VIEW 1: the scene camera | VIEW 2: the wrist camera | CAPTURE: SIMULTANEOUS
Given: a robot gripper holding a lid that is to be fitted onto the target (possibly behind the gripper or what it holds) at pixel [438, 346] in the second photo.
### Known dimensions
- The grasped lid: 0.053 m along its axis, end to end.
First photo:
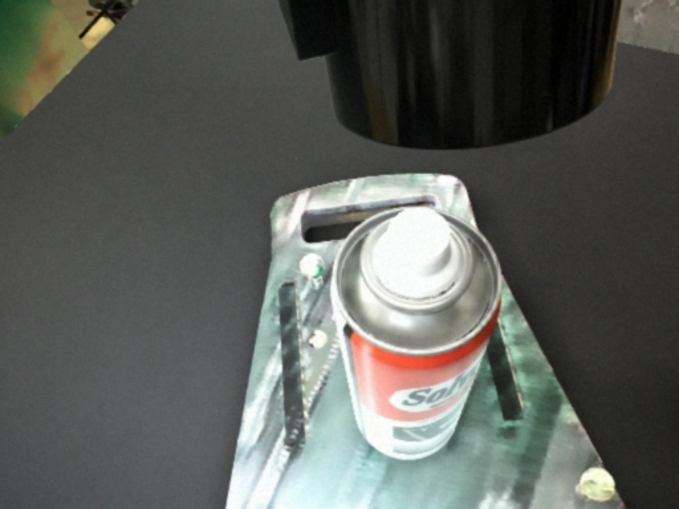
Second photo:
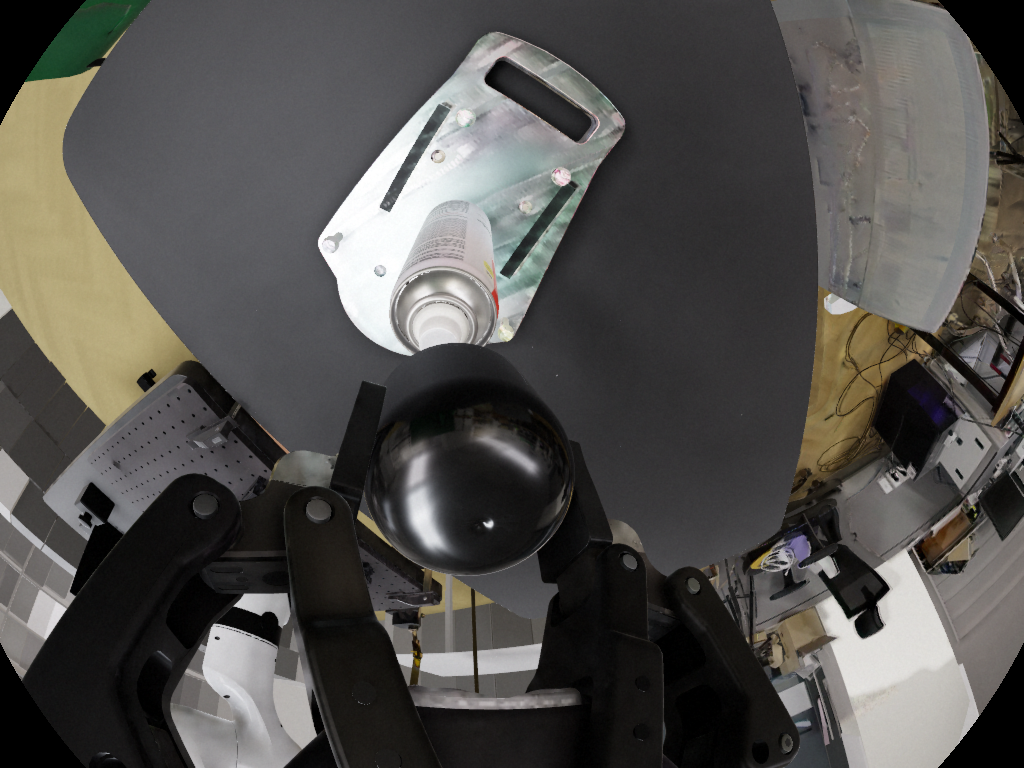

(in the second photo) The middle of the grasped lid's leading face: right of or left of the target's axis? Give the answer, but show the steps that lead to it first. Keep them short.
Leading end at (455, 423), target at (438, 346)
Gap along the axis ≈ 44.6 mm
Pushed straight on, it lands at (459, 347)
Its miss has a component of 21.0 px right
Scale that way ≈ 2.43 px/mm
Offset = 21.0 / 2.43 = 8.6 mm
Final answer: Right

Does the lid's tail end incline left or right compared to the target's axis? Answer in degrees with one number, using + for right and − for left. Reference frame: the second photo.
6

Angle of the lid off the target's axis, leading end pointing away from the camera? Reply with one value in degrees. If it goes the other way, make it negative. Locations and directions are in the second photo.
21
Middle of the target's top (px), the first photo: (419, 231)
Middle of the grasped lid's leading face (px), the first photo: (464, 86)
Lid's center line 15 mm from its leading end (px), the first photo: (461, 6)
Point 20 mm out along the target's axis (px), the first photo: (422, 184)
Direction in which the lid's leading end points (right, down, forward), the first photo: [0.16, 0.78, 0.60]
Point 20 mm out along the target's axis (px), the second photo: (434, 375)
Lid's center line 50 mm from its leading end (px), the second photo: (480, 517)
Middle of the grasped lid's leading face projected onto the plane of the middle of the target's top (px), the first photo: (445, 215)
